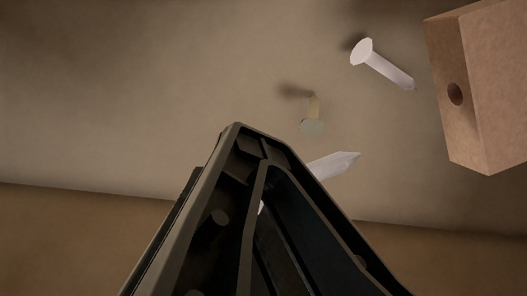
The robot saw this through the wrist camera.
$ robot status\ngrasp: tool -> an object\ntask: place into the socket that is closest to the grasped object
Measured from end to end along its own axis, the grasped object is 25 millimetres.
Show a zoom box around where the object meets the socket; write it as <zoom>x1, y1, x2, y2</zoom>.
<zoom>280, 0, 500, 220</zoom>
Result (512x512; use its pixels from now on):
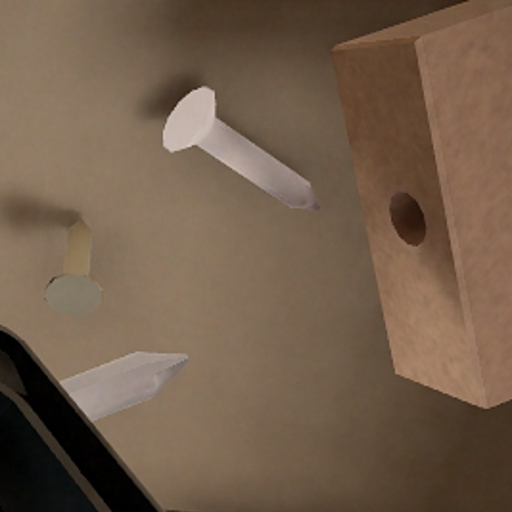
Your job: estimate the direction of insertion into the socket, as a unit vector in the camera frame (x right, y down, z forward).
[0.93, -0.34, 0.12]
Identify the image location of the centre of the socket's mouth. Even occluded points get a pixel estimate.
(407, 218)
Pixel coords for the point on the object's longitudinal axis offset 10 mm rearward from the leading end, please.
(85, 397)
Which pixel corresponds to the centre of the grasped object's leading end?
(187, 358)
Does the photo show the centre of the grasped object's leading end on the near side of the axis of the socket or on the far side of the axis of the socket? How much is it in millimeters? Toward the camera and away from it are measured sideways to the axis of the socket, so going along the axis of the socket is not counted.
6.0 mm to the far side
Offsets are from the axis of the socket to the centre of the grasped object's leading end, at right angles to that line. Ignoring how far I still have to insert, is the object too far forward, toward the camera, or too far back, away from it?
It's too far back.
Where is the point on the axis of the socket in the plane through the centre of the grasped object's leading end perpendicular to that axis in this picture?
(188, 298)
